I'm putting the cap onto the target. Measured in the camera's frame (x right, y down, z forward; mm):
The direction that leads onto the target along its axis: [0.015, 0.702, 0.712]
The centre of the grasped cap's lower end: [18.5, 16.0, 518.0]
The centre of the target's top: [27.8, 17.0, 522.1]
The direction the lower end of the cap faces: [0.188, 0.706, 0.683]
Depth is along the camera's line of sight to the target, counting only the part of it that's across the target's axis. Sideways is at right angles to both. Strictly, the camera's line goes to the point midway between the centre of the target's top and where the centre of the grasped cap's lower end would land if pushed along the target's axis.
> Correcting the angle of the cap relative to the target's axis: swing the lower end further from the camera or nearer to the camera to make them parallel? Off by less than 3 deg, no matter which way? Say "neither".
neither
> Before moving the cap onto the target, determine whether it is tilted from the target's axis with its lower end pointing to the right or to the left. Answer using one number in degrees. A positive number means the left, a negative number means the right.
-10
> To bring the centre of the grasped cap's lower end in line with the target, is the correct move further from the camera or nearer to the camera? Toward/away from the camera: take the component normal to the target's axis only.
Further
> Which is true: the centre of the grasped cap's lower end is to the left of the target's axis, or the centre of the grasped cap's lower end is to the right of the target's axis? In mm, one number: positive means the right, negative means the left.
-9.2
